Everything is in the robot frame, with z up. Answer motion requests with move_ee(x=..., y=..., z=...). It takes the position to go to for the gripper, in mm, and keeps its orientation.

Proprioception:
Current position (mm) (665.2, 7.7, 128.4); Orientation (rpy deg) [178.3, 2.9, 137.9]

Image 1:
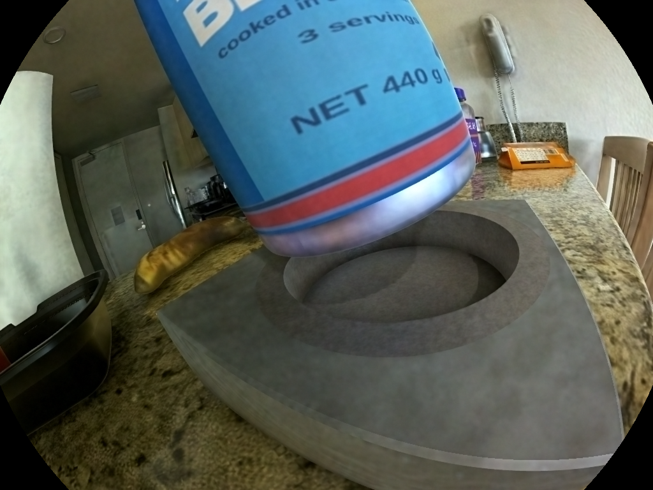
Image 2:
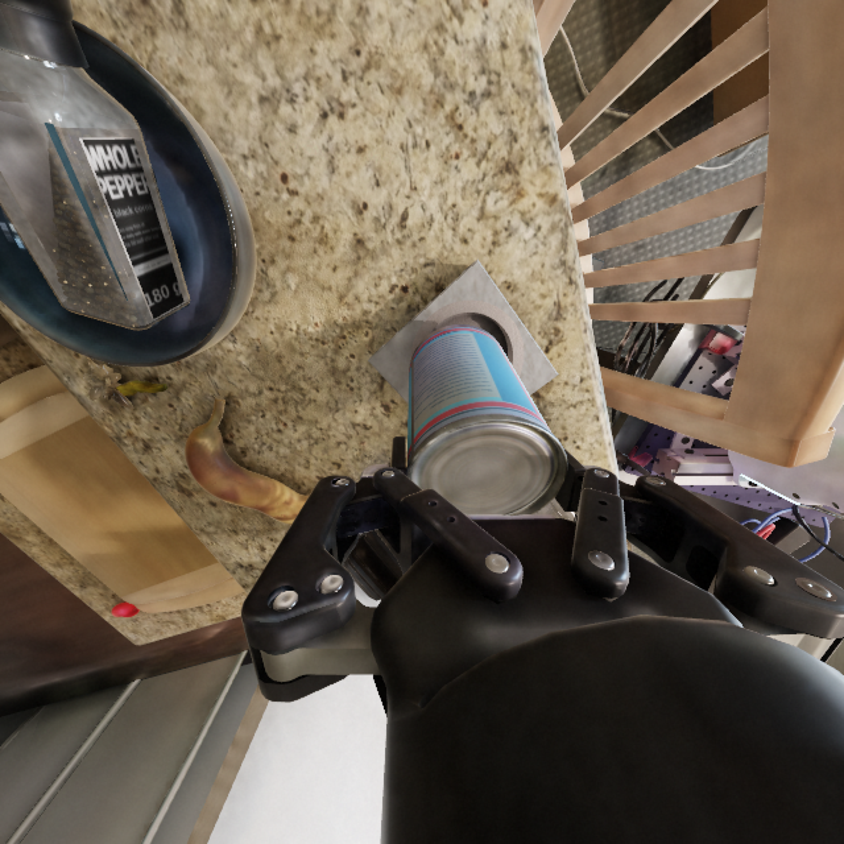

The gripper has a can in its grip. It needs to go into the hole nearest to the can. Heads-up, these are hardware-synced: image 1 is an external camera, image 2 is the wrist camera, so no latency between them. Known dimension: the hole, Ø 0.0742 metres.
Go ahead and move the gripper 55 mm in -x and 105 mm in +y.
move_ee(x=610.2, y=112.7, z=128.4)
